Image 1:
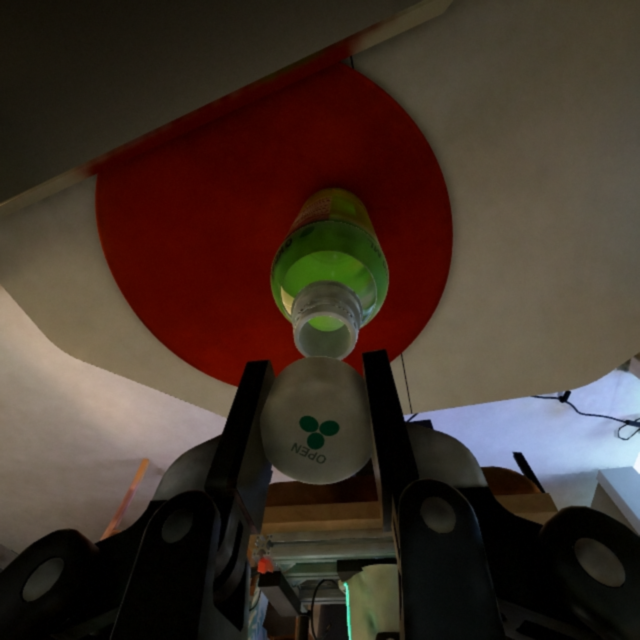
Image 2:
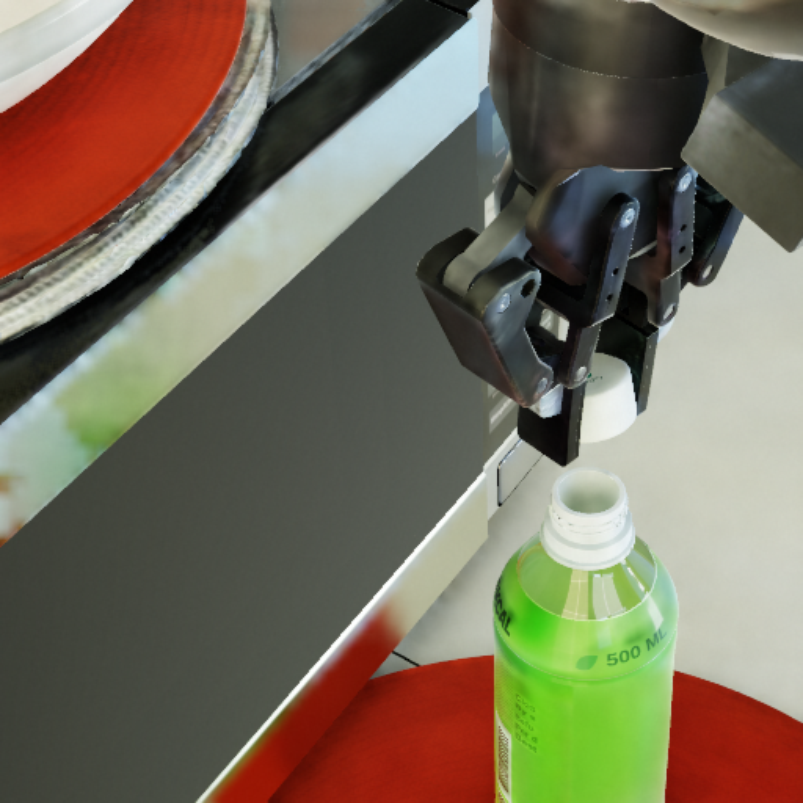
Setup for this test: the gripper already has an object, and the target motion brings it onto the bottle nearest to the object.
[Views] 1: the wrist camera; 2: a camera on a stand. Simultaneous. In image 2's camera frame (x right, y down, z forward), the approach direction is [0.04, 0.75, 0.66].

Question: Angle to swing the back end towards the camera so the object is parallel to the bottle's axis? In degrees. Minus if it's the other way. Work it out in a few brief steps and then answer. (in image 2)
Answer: If it were straight, the object would be seen about 48° from end-on
It's seen about 59° from end-on
Its back end leans 59 - 48 = 11° away from the camera, so its leading end points towards the camera
=> 11
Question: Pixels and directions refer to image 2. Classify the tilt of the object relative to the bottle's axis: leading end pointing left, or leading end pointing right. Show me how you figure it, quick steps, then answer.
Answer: Leading end at [591, 420]
10 mm back along its center line: [586, 393]
If it were straight, that would be at [591, 397]
The difference has a component of 5.1 px left
At about 3.12 px/mm, that's 5.1 / 3.12 = 1.6 mm
Its back end leans asin(1.6 / 10) = 9° that way, so its leading end points right
=> Right
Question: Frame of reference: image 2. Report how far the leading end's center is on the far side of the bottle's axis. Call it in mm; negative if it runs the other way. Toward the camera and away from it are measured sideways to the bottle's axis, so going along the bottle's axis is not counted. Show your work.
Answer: Image 2: leading end at [591, 420], bottle at [588, 491]
Image 1: leading end at [320, 400], bottle at [324, 338]
Let g be the gap along the axis, d the offset away from image 2's camera, and s the offset to the right in image 2
s ≈ 0.1 mm
In image 2 it looks 23.3 mm out along the axis: 0.71 g + 0.7 d = 23.3
In image 1 it looks 18.6 mm out along the axis: 0.56 g - 0.64 d + 0.53 s = 18.6
Solving: g = 33.0 mm, d = -0.1 mm
=> -0.1
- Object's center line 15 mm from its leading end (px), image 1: [317, 432]
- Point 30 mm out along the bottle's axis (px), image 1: [320, 393]
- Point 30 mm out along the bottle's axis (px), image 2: [590, 426]
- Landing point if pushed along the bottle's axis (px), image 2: [589, 492]
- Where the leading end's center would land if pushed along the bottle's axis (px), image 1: [324, 339]
